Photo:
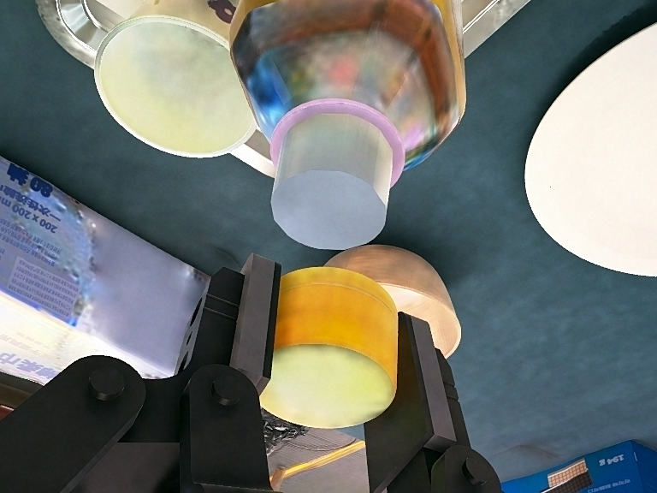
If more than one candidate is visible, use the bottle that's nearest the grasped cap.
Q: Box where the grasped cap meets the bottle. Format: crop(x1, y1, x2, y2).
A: crop(110, 80, 520, 490)
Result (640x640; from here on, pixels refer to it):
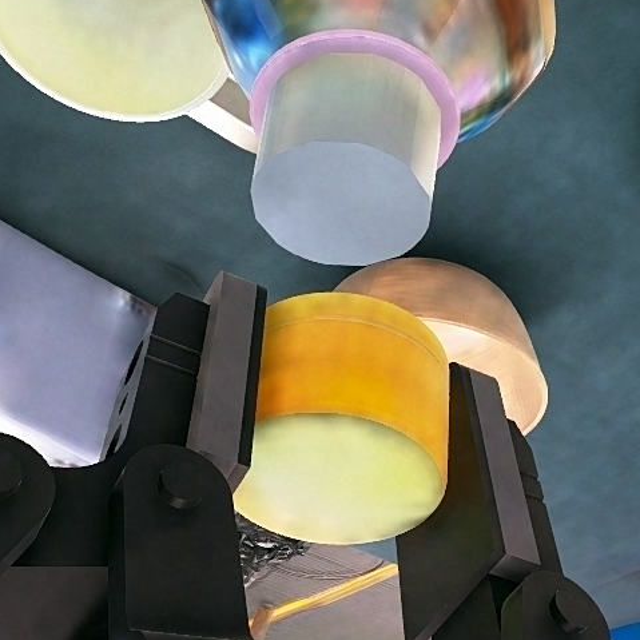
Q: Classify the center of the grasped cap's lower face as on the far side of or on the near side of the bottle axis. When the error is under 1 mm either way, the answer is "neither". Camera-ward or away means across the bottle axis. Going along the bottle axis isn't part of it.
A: far side
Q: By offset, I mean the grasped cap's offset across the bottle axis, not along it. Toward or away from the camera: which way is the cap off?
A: Away from the camera
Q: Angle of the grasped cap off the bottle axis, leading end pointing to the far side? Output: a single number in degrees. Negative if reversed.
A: 7
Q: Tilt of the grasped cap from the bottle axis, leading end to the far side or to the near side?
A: far side
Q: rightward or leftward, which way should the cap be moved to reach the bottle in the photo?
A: leftward
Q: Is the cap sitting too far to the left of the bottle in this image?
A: No
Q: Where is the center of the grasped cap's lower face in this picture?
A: (340, 367)
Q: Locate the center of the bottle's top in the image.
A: (340, 207)
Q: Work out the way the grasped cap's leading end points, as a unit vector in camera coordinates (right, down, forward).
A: [0.07, -0.69, 0.72]
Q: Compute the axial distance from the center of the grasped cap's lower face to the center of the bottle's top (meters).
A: 0.018 m
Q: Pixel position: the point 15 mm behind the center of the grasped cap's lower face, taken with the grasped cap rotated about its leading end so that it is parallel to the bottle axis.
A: (328, 456)
